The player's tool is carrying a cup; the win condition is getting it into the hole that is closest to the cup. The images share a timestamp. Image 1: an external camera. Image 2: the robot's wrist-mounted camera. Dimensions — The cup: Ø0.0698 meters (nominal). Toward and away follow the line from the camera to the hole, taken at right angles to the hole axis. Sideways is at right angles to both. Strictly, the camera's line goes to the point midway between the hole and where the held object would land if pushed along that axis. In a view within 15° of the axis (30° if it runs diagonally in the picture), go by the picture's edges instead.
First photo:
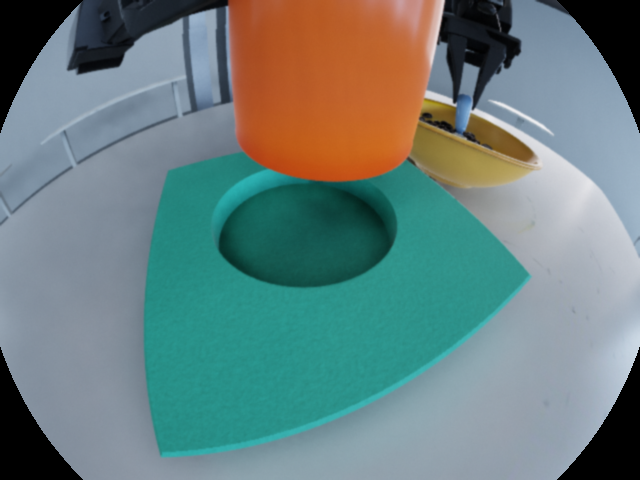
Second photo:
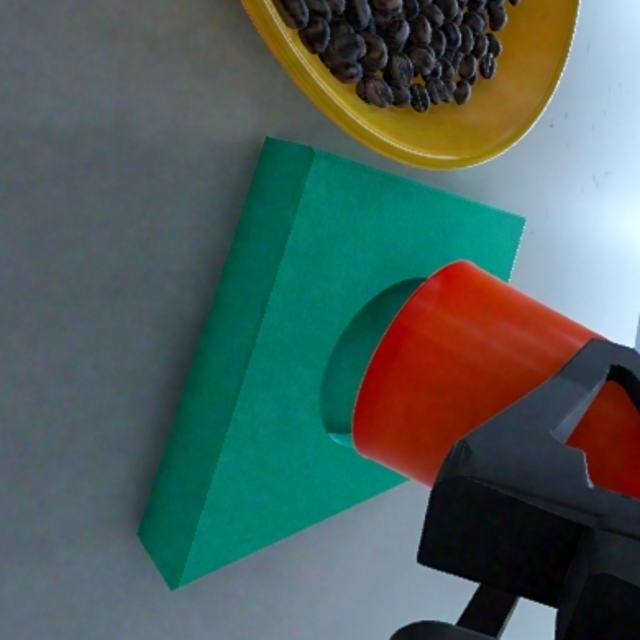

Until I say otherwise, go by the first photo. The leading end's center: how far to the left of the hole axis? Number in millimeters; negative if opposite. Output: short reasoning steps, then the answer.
Leading end at [325, 120], hole at [304, 207]
Gap along the axis ≈ 26.9 mm
Pushed straight in, it lands at [321, 177]
Its miss has a component of 16.5 px to the right
Scale that way ≈ 2.42 px/mm
Offset = 16.5 / 2.42 = 6.8 mm
Final answer: -6.8

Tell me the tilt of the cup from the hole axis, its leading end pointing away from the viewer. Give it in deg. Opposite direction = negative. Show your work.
If it were straight, the cup would be seen about 74° from end-on
It's seen about 59° from end-on
Its back end leans 74 - 59 = 15° toward the viewer, so its leading end points away from the viewer
Final answer: 15

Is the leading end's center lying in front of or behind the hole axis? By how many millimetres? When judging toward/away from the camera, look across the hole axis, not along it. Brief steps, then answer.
The first photo: leading end at [325, 120], hole at [304, 207]
The second photo: leading end at [425, 352], hole at [399, 360]
Let g be the gap along the axis, d the offset away from the first photo's camera, and s the offset to the right in the first photo
s ≈ 6.8 mm
In the first photo it looks 34.8 mm out along the axis: 0.79 g + 0.61 d - 0.03 s = 34.8
In the second photo it looks 6.3 mm out along the axis: 0.77 g - 0.64 d - 0.02 s = 6.3
Solving: g = 27.0 mm, d = 22.4 mm
Final answer: behind, 22.4 mm
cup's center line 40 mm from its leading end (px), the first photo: [333, 21]
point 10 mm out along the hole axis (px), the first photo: [304, 184]
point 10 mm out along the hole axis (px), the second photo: [416, 369]
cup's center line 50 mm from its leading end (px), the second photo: [555, 421]
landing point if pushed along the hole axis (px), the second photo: [376, 326]

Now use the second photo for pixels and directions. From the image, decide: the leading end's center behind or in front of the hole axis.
in front
